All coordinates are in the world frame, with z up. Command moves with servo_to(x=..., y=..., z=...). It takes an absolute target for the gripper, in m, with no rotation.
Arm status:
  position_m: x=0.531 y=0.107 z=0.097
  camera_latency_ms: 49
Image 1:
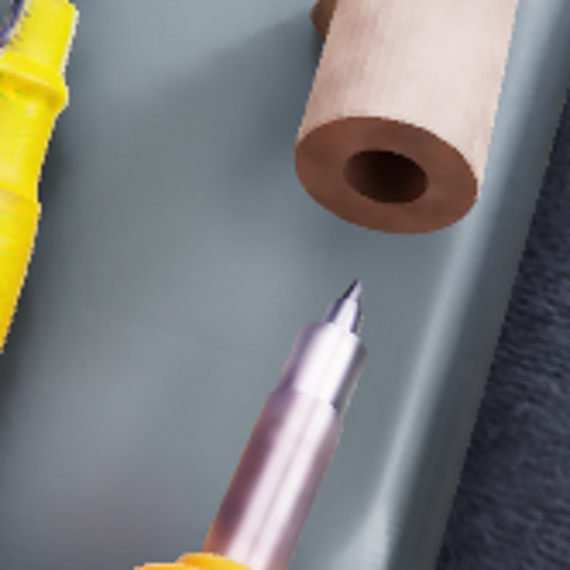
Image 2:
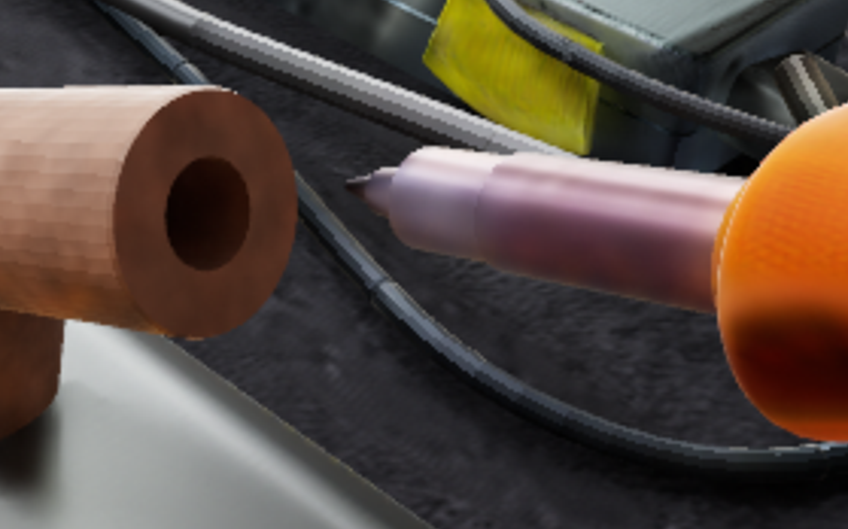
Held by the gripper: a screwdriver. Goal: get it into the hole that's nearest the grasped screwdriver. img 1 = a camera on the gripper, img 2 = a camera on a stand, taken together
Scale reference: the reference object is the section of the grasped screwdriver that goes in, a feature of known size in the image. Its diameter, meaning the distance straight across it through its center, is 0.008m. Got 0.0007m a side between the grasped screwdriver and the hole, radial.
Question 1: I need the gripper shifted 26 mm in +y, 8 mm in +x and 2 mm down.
servo_to(x=0.539, y=0.133, z=0.095)
